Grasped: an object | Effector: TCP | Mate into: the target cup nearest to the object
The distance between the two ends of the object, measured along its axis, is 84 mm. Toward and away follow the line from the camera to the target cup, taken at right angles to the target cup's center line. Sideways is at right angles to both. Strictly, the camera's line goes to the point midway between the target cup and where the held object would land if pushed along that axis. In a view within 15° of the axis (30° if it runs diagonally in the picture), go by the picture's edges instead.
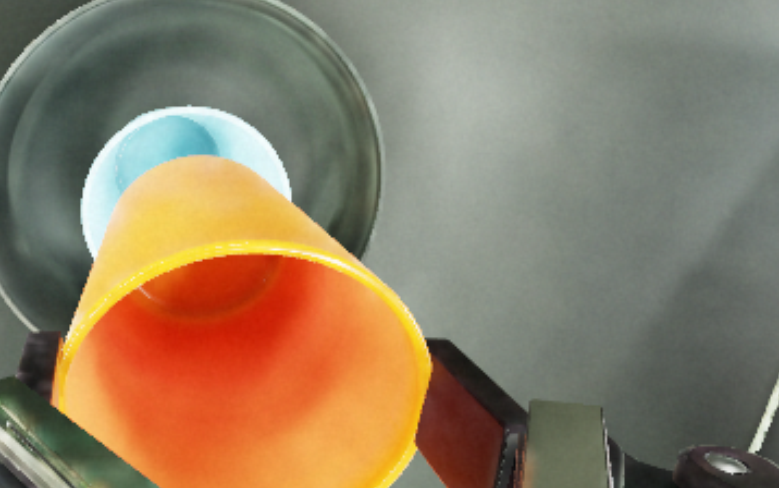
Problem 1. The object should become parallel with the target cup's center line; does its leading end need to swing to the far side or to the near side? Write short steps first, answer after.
If it were straight, the object would be seen about 19° from end-on
It's seen about 26° from end-on
Its rear end leans 26 - 19 = 7° to the far side, so its leading end points to the near side
=> Far side
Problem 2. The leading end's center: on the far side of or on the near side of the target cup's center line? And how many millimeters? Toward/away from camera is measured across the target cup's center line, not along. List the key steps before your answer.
Leading end at x=197, y=238, target cup at x=186, y=213
Gap along the axis ≈ 50.3 mm
Pushed straight in, it lands at x=179, y=198
Its miss has a component of 16.6 px to the near side
Scale that way ≈ 2.6 px/mm
Offset = 16.6 / 2.6 = 6.4 mm
=> Near side, 6.4 mm
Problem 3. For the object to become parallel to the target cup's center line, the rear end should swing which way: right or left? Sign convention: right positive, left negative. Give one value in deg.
+4
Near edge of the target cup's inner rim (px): x=148, y=122
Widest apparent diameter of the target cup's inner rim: 199 px
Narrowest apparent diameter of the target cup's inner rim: 189 px
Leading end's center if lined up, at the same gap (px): x=205, y=256
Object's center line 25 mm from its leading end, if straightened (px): x=208, y=265
